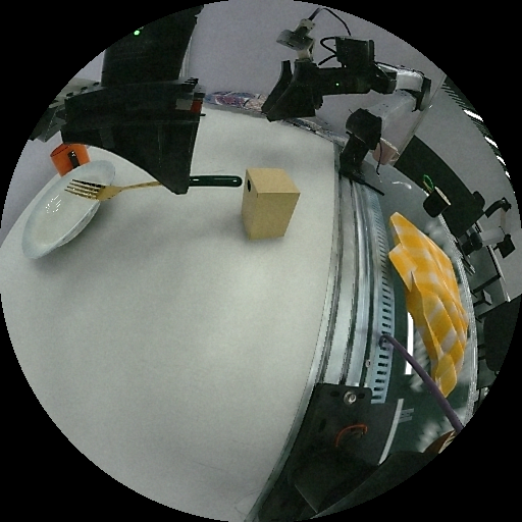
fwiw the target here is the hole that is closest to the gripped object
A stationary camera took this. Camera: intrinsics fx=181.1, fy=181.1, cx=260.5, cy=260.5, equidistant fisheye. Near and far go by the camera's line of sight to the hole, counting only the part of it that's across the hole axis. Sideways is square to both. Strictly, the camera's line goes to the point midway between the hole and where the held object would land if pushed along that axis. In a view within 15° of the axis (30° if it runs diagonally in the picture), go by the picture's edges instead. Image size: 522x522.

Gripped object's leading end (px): (242, 181)
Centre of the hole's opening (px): (248, 185)
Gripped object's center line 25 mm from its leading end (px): (218, 180)
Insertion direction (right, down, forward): [0.95, -0.14, 0.28]
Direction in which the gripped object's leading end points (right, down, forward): [0.93, -0.08, 0.36]
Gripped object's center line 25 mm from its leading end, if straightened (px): (217, 183)
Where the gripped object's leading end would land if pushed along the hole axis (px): (249, 181)

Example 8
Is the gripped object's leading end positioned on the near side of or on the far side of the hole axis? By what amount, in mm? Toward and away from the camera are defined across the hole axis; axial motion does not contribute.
Unclear from this view: somewhere between 18.0 mm to the near side and 1.0 mm to the far side. I'd look again from closer, or from another side.

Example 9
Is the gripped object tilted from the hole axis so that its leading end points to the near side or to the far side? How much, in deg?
3° to the far side

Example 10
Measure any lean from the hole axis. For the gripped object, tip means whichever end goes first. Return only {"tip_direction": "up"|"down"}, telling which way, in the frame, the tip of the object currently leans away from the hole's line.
{"tip_direction": "down"}

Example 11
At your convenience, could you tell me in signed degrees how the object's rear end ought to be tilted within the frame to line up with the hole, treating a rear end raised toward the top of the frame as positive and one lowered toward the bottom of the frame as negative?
-5°
